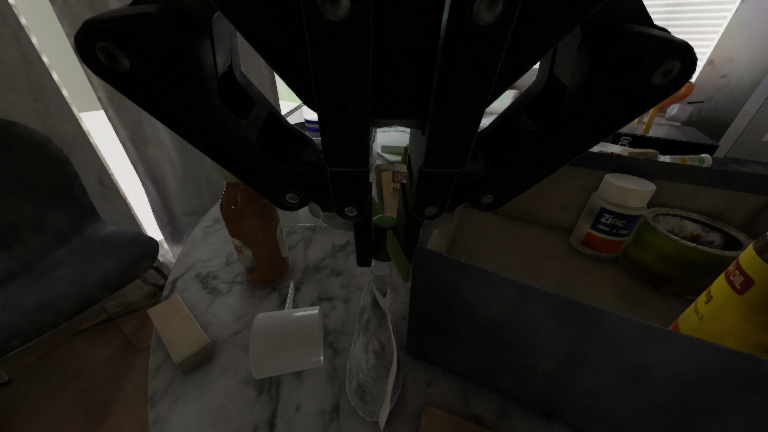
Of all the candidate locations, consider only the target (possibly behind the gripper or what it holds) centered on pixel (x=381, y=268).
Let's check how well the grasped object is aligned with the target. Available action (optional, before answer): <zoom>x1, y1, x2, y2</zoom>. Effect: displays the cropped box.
<zoom>330, 210, 430, 310</zoom>
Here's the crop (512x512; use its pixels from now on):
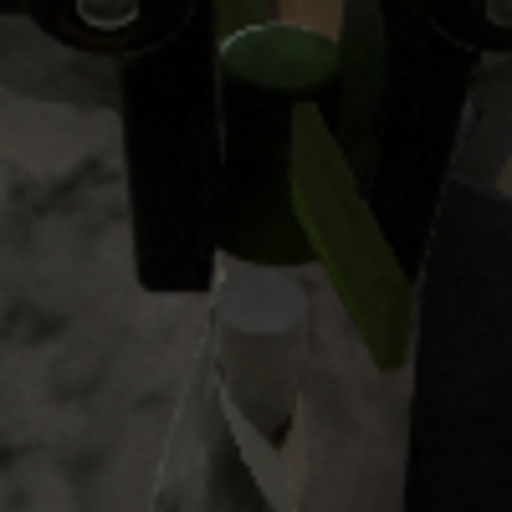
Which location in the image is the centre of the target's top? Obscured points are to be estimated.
(261, 300)
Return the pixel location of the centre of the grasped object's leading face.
(278, 221)
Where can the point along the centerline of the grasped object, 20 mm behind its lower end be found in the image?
(285, 58)
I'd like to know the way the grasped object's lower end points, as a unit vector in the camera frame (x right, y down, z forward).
[-0.03, 0.85, 0.53]
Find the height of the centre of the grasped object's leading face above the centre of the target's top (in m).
0.0108 m
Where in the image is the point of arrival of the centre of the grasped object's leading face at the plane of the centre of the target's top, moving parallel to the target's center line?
(276, 298)
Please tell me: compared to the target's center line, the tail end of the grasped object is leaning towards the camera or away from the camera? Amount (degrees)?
0 deg
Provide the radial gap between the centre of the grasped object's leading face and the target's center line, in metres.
0.0016 m
